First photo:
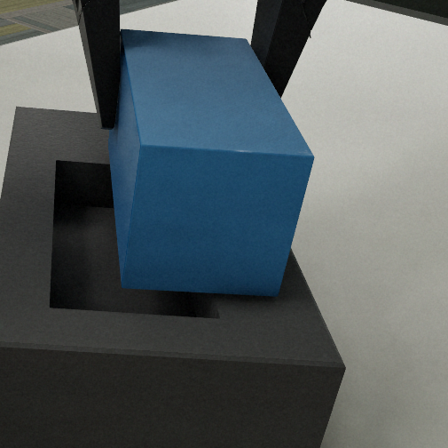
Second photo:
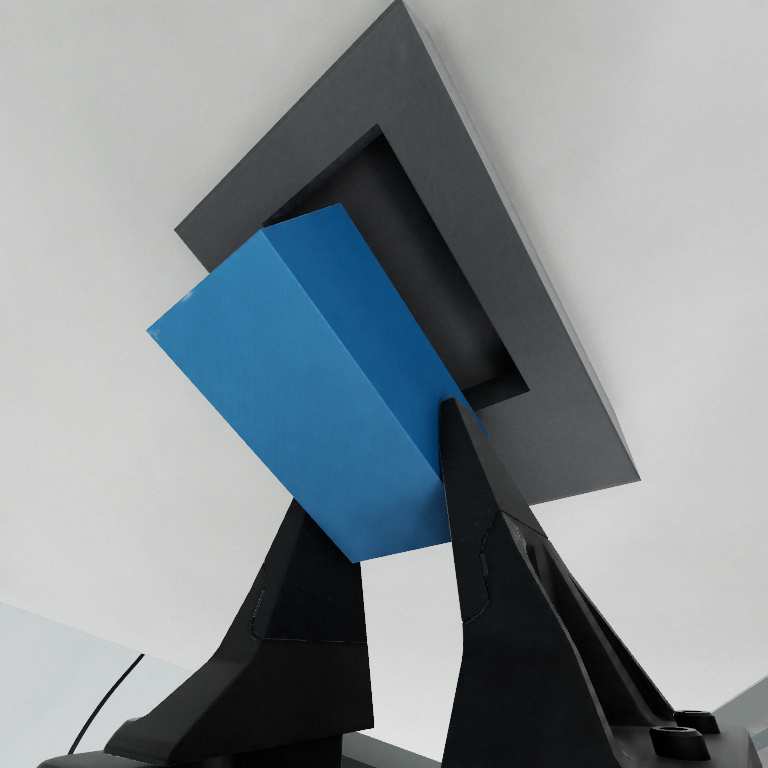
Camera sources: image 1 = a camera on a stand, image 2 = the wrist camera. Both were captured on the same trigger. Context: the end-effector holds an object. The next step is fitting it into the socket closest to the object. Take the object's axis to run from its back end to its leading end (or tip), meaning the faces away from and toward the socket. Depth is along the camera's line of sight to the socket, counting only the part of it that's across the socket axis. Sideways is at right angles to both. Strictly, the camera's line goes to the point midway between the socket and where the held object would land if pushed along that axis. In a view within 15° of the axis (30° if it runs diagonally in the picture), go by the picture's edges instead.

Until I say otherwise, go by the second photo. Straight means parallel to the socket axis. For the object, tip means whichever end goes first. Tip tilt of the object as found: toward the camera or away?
As found, the tip is tilted 2° away from the camera.
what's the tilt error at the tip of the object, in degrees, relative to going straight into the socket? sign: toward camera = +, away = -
-2°
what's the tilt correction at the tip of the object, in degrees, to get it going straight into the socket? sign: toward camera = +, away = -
+2°
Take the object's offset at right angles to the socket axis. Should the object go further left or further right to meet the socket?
right
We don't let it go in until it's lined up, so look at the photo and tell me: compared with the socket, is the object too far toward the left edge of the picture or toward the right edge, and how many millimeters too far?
Toward the left edge, 0.9 mm
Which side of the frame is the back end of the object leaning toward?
Left
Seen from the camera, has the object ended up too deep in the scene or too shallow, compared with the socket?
Too deep
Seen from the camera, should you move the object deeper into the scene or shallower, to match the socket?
Shallower
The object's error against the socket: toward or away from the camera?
Away
